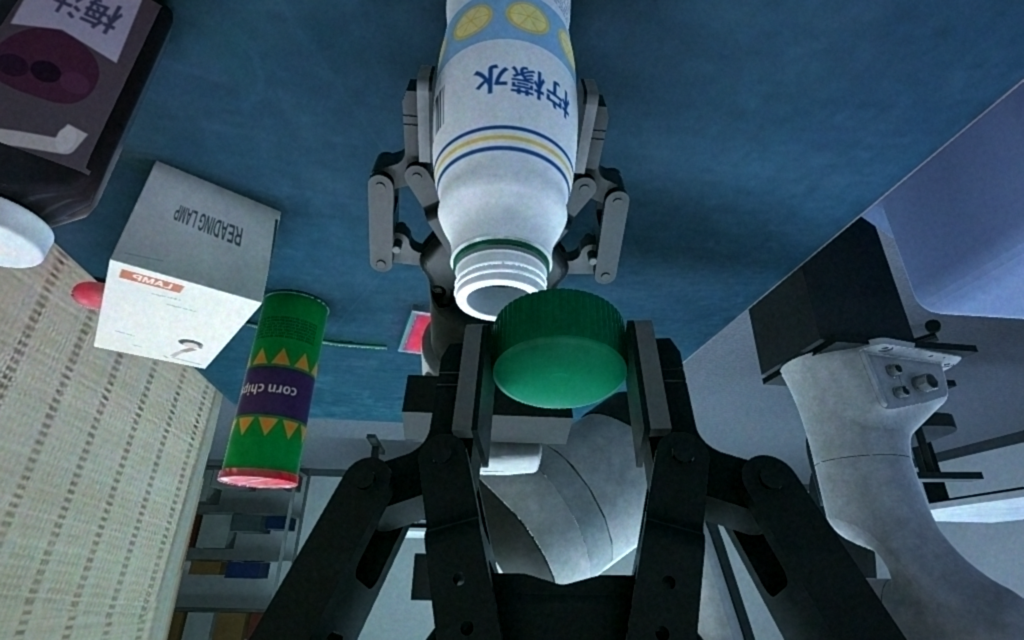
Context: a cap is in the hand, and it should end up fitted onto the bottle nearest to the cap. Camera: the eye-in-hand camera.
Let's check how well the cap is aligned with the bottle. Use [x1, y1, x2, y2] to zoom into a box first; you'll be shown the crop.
[340, 50, 780, 490]
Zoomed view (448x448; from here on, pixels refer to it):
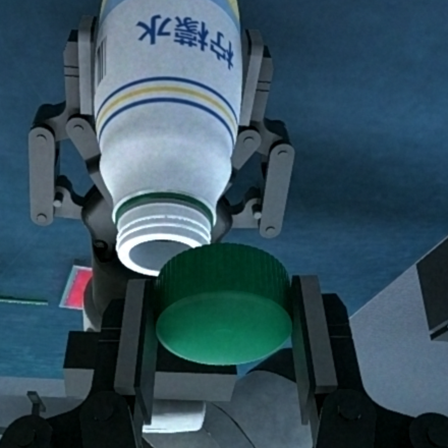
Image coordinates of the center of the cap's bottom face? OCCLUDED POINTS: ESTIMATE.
(222, 287)
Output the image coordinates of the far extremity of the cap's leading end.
(219, 324)
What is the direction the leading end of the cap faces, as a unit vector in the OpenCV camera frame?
[0.03, -0.78, 0.63]
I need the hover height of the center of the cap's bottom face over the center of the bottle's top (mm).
23.3
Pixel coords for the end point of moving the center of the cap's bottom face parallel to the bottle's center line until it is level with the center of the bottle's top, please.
(220, 223)
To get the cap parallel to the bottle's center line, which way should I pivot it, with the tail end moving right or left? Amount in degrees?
1 degree right
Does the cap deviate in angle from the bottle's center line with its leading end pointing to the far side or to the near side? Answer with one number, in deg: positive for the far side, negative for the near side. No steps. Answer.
13
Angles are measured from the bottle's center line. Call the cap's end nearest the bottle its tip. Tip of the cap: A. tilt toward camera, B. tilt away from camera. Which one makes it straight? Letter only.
A
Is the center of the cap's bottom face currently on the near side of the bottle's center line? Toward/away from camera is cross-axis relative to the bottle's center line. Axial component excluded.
yes
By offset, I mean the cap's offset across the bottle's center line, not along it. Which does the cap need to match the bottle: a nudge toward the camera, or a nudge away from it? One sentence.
It needs a nudge away from the camera.
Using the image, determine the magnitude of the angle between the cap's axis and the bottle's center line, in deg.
13
